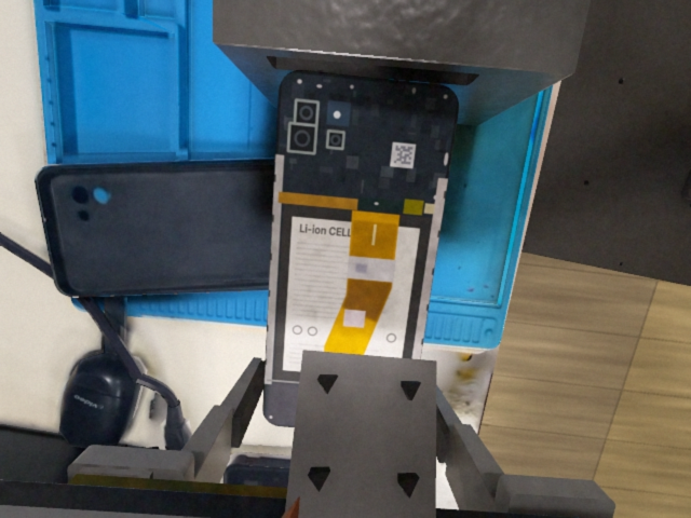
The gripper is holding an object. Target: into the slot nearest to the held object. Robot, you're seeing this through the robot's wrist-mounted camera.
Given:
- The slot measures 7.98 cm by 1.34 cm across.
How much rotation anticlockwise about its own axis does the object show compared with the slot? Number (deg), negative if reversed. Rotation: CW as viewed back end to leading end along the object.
-2
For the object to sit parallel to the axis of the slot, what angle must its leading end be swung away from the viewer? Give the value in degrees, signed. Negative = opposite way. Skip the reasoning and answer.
0
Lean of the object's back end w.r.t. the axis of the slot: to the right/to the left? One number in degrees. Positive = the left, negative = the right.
0
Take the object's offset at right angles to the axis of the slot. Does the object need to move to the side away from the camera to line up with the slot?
No
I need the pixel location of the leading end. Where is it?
[370, 80]
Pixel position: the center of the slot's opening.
[371, 71]
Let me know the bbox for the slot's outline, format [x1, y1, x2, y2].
[265, 55, 480, 85]
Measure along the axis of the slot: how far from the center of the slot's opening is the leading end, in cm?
0.1 cm
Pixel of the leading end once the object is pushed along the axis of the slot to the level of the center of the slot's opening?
[371, 77]
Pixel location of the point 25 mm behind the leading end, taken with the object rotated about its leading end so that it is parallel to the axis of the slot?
[364, 143]
